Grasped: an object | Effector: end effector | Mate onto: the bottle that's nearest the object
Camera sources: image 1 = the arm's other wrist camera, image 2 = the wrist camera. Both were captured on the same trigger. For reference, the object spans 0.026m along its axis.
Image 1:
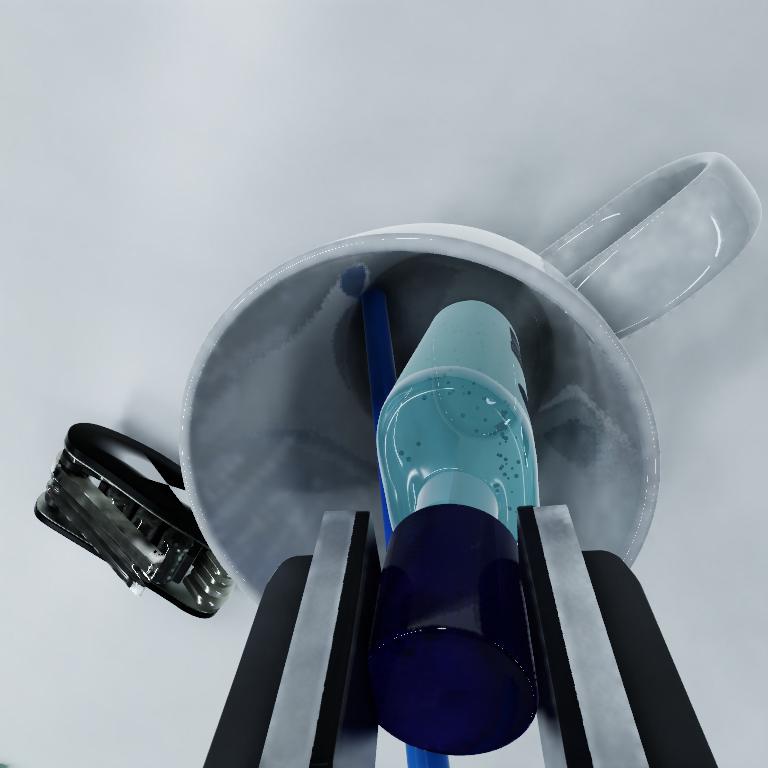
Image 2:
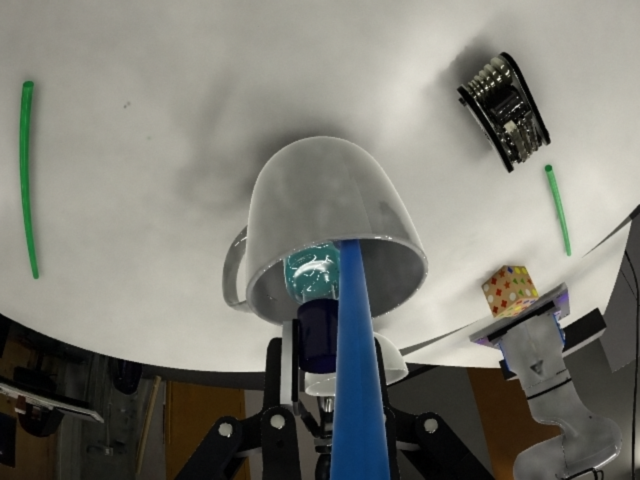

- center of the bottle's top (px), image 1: [457, 508]
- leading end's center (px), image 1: [452, 557]
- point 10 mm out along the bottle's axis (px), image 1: [453, 539]
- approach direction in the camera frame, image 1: [0.20, -0.32, 0.93]
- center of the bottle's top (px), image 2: [317, 289]
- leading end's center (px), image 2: [321, 311]
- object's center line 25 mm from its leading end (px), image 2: [326, 362]
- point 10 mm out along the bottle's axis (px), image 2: [320, 307]
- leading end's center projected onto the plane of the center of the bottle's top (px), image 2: [317, 287]
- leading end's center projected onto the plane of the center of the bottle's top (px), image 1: [458, 517]
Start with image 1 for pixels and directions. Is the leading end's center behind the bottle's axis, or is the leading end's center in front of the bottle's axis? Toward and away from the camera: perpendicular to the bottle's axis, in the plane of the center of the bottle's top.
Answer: behind
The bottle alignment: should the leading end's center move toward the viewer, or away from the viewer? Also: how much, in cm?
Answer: toward, 0.2 cm
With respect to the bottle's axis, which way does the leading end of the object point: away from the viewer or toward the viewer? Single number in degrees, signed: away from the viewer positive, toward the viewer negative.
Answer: -4
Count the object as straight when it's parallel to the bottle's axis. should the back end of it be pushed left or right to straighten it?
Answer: left
